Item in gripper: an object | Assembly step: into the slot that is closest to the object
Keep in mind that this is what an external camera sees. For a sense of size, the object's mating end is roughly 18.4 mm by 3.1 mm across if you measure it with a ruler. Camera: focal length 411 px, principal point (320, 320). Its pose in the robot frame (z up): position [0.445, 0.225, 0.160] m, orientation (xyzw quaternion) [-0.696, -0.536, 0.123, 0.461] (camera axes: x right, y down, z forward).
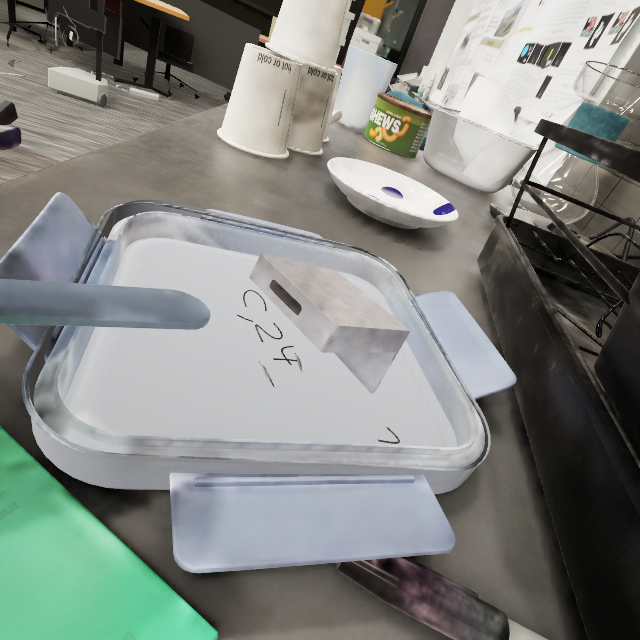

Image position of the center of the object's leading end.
(206, 309)
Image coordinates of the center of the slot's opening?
(285, 296)
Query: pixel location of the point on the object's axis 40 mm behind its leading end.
(48, 306)
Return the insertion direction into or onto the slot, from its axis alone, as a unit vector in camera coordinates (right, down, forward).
[0.66, 0.06, 0.75]
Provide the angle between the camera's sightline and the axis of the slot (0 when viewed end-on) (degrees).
46 deg
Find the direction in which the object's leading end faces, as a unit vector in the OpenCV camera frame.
[0.73, 0.00, 0.68]
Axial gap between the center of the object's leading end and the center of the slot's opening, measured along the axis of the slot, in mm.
31.6 mm
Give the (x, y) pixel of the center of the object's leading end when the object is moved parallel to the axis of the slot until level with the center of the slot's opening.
(283, 316)
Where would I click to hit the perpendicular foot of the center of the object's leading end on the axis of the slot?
(208, 286)
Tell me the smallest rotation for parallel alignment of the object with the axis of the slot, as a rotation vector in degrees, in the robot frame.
[-6, -1, 3]
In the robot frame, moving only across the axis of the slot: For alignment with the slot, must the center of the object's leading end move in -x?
yes
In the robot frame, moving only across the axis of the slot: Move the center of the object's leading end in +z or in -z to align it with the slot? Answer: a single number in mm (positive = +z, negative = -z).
5.7
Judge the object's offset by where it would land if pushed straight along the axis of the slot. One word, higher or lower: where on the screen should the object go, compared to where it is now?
higher
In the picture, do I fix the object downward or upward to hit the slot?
Fix it upward in the picture.
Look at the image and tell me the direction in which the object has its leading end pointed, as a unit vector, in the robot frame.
[-0.16, 0.98, -0.14]
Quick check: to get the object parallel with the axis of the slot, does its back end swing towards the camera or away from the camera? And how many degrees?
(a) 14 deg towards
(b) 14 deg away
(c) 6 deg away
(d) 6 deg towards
d
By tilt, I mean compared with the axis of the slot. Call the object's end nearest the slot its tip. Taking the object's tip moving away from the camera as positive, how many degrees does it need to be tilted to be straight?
6°
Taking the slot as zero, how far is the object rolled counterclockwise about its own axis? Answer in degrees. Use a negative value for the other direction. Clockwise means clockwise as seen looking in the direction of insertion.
2
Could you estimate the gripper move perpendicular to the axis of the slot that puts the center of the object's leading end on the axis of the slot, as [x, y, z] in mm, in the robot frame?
[-4.3, 0.5, 5.7]
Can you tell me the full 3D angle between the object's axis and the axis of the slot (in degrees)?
7 deg
